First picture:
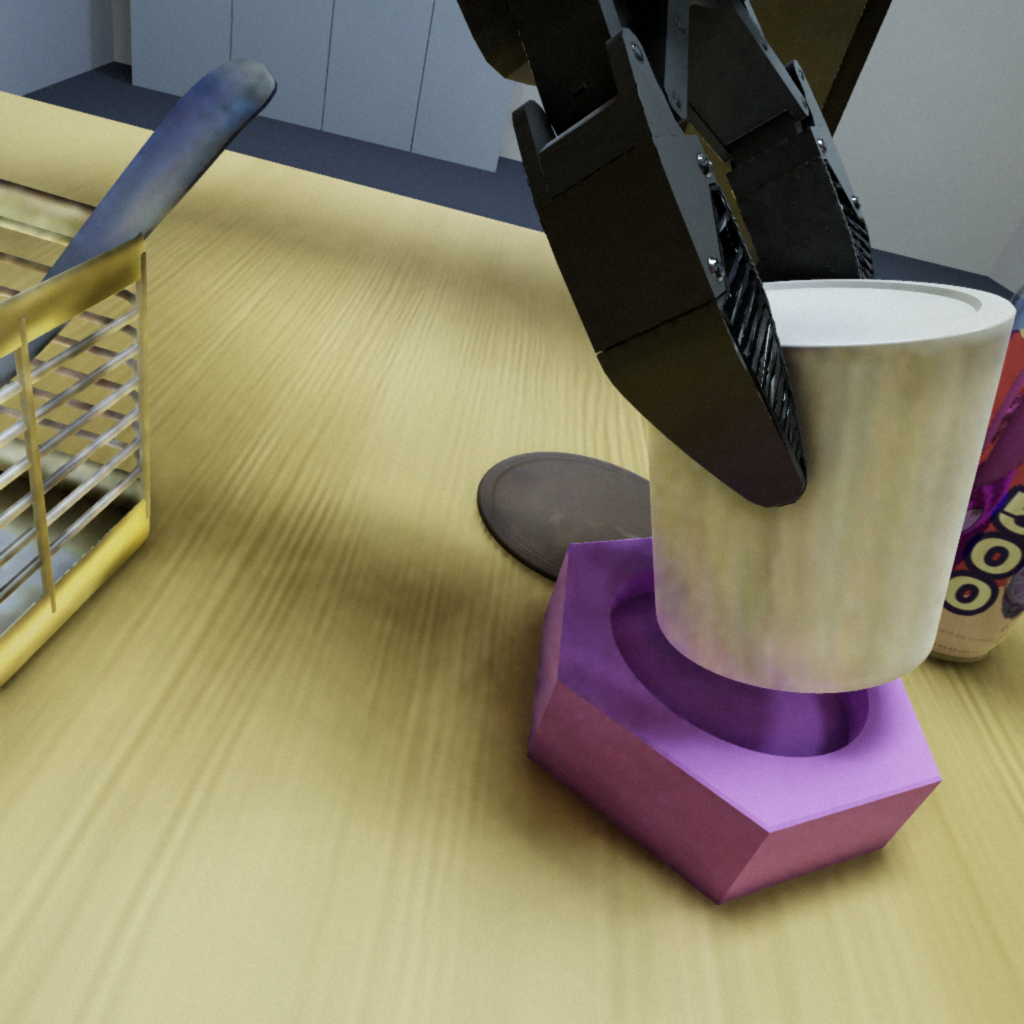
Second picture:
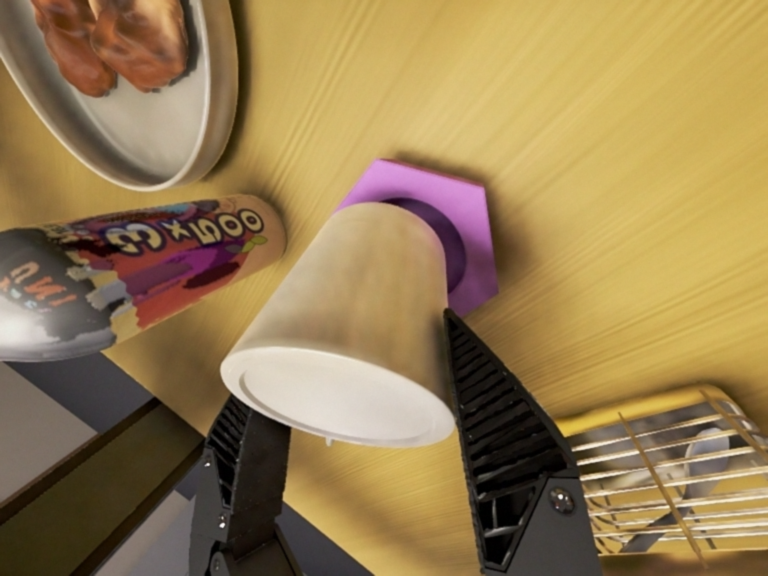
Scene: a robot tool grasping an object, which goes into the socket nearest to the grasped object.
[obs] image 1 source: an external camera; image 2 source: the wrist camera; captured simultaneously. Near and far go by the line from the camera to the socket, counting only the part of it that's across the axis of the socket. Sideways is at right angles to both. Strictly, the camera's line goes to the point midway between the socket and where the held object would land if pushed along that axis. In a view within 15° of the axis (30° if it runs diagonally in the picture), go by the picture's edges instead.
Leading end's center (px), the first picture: (788, 617)
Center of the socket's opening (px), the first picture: (738, 648)
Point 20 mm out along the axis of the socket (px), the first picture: (765, 600)
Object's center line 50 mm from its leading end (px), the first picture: (799, 460)
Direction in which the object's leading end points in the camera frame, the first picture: [0.08, 0.91, 0.40]
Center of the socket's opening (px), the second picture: (402, 260)
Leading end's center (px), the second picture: (381, 259)
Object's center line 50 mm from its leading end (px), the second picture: (363, 324)
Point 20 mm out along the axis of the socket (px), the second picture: (394, 272)
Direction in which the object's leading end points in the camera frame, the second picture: [0.16, -0.71, 0.69]
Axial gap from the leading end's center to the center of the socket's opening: 13 mm
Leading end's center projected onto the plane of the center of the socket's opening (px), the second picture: (387, 252)
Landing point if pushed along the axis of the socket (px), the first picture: (770, 649)

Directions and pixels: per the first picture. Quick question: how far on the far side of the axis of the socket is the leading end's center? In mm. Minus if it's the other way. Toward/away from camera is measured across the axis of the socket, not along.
8

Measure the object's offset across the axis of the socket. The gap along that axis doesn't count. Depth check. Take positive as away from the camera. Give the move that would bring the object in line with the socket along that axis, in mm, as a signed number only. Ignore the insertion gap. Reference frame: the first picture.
-8

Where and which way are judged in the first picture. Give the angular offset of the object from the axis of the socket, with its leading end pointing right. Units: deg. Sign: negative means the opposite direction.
21.3

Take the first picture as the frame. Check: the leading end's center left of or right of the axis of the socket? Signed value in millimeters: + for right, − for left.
8

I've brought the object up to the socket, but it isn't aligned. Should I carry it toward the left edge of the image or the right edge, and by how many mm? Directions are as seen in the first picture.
The left edge, 8 mm
